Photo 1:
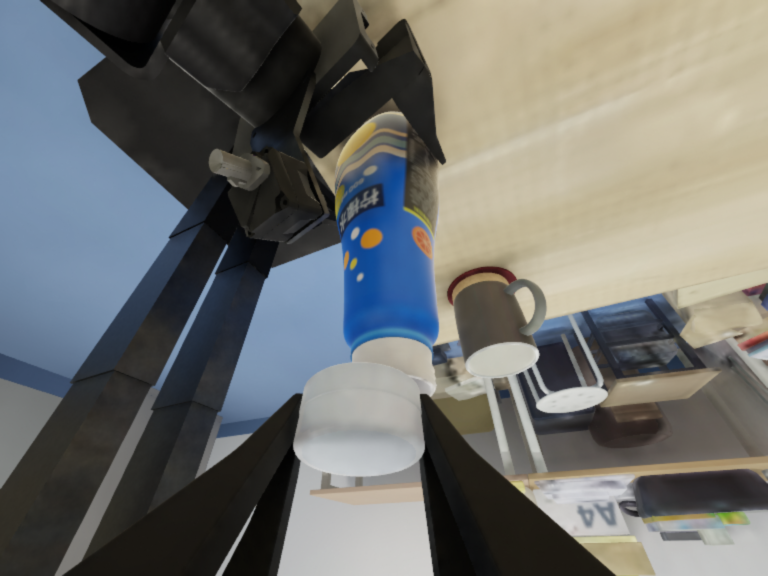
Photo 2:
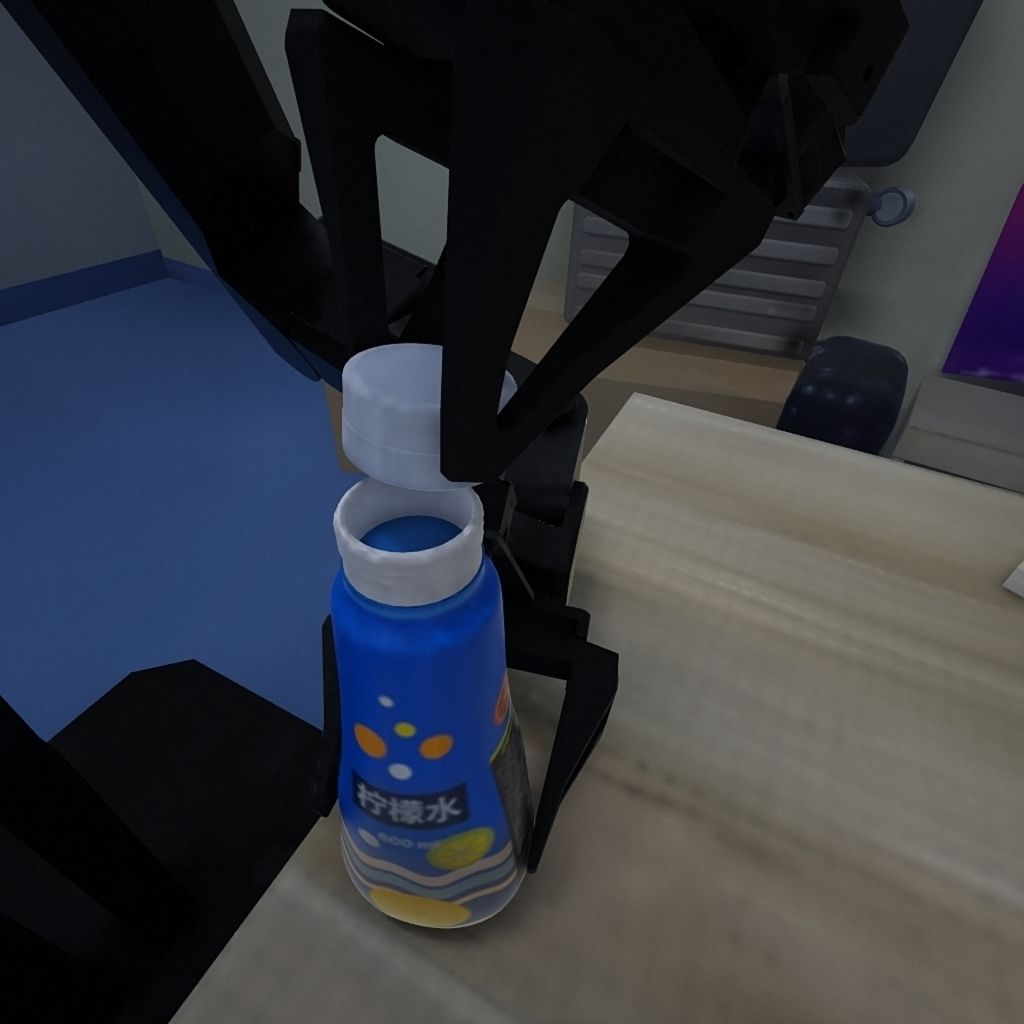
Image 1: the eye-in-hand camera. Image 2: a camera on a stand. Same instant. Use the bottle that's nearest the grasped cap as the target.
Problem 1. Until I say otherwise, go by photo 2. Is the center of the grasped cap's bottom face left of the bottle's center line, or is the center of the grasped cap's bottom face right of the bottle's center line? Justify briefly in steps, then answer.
Leading end at (427, 447), bottle at (409, 508)
Gap along the axis ≈ 6.0 mm
Pushed straight on, it lands at (428, 467)
Its miss has a component of 22.4 px right
Scale that way ≈ 4.08 px/mm
Offset = 22.4 / 4.08 = 5.5 mm
Answer: Right

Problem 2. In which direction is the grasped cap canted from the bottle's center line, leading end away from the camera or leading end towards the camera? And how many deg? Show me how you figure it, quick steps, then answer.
Leading end at (427, 447)
20 mm back along its center line: (432, 372)
If it were straight, that would be at (422, 374)
The difference has a component of 2.9 px away from the camera
At about 1.99 px/mm, that's 2.9 / 1.99 = 1.5 mm
Its rear end leans asin(1.5 / 20) = 4° that way, so its leading end points towards the camera
Answer: Towards, 4°

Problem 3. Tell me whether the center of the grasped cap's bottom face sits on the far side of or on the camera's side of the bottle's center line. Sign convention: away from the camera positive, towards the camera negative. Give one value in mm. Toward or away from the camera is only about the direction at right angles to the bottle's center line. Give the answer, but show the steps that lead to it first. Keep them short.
Photo 2: leading end at (427, 447), bottle at (409, 508)
Photo 1: leading end at (362, 395), bottle at (392, 392)
Let g be the gap along the axis, d the offset away from photo 2's camera, and s the offset to the right in photo 2
s ≈ 5.5 mm
In photo 2 it looks 14.8 mm out along the axis: 0.77 g + 0.63 d - 0.02 s = 14.8
In photo 1 it looks 0.7 mm out along the axis: 0.93 g - 0.19 d - 0.32 s = 0.7
Solving: g = 6.0 mm, d = 16.4 mm
Answer: 16.4

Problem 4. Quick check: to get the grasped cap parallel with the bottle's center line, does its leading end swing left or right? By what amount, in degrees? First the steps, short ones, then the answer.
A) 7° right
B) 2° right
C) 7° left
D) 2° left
Leading end at (427, 447)
20 mm back along its center line: (432, 372)
If it were straight, that would be at (422, 374)
The difference has a component of 10.7 px right
At about 4.34 px/mm, that's 10.7 / 4.34 = 2.5 mm
Its rear end leans asin(2.5 / 20) = 7° that way, so its leading end points left
Answer: A
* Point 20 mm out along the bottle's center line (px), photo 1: (394, 446)
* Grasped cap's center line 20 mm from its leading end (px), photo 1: (359, 455)
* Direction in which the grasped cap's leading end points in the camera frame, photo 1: [-0.01, -0.65, 0.76]
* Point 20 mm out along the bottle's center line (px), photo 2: (402, 436)
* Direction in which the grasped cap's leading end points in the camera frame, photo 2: [-0.15, 0.82, 0.56]
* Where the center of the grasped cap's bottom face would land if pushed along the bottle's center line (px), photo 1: (362, 379)
